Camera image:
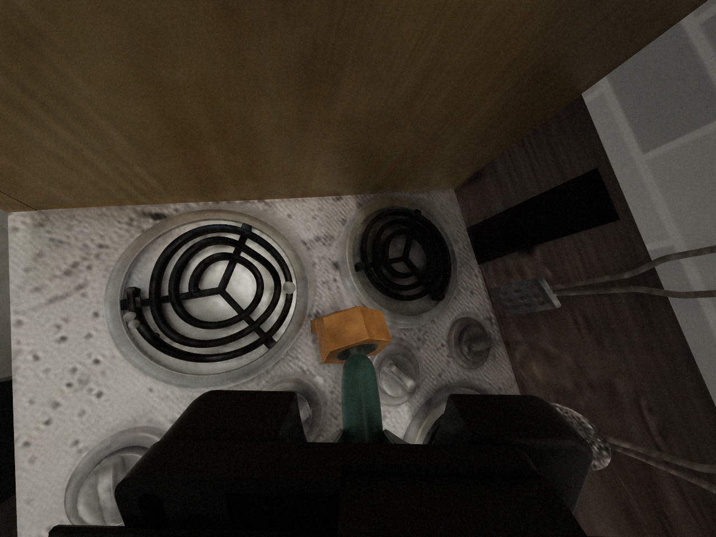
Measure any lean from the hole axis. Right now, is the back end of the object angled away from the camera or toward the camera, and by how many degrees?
Toward the camera, 6 degrees
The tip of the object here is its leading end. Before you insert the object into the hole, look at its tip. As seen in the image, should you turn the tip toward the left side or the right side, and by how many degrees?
The left side, 10 degrees
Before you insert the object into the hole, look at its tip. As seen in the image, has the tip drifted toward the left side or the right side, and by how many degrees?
The right side, 10 degrees
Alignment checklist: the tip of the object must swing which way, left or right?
left
